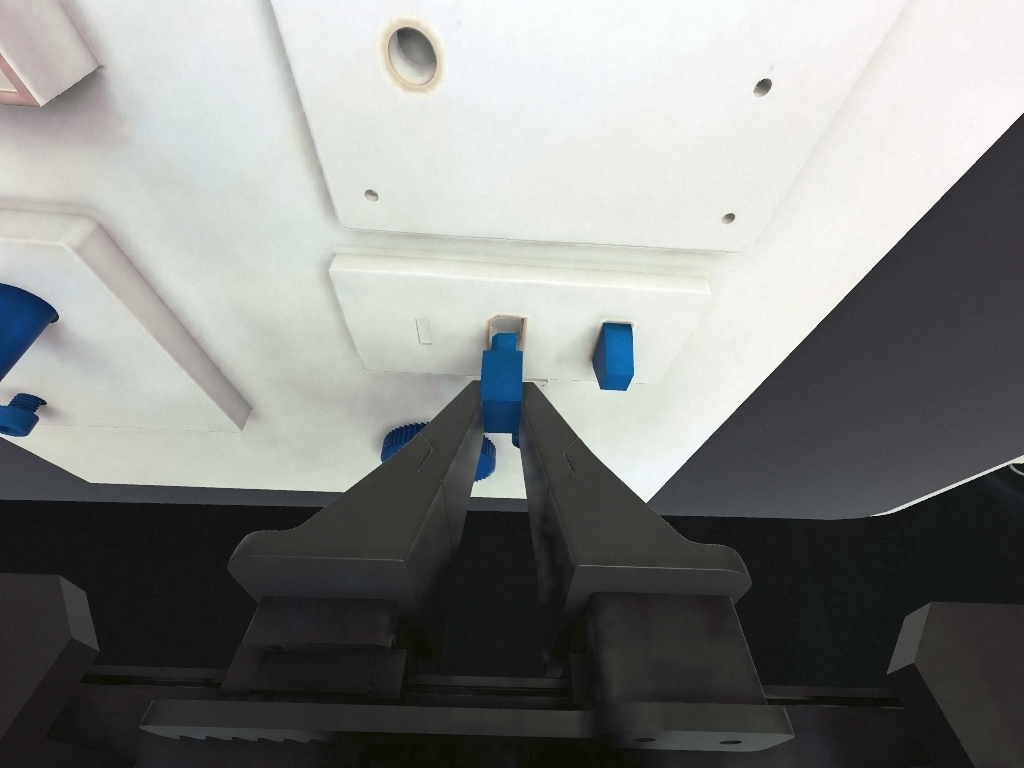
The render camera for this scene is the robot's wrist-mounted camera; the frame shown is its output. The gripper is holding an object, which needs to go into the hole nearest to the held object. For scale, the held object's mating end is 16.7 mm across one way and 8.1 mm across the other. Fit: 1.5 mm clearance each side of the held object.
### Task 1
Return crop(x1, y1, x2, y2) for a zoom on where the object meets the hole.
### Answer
crop(420, 250, 630, 460)
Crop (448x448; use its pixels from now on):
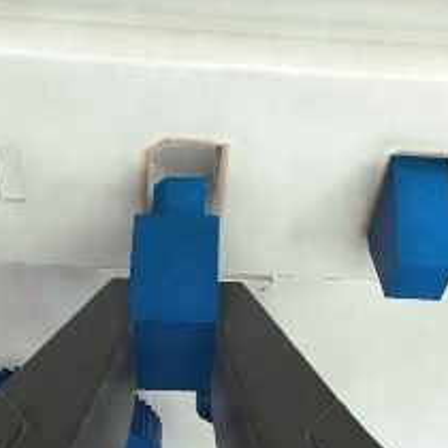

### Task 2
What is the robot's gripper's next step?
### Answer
Swing the object's tail end 2 deg closer to the camera, pivoting on its leading end. Twist it 3 deg clockwise, as seen from its tail end. Shift the object 2.9 mm farther from the camera. Then push it straight in.

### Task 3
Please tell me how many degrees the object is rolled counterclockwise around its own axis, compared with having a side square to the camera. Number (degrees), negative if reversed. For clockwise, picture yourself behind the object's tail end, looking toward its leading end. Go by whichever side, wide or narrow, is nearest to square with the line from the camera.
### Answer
2

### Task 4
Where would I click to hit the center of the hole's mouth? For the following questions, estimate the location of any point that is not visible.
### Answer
(182, 186)

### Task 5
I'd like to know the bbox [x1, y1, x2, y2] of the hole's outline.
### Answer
[146, 143, 221, 224]

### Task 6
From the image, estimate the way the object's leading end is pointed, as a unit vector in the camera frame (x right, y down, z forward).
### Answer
[0.03, -0.85, 0.53]

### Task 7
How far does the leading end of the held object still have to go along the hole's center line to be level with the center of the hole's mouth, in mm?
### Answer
7.5 mm

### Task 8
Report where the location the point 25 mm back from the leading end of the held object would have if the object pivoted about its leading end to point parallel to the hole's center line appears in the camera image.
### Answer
(176, 349)

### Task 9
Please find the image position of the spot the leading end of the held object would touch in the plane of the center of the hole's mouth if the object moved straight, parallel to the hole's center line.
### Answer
(181, 174)
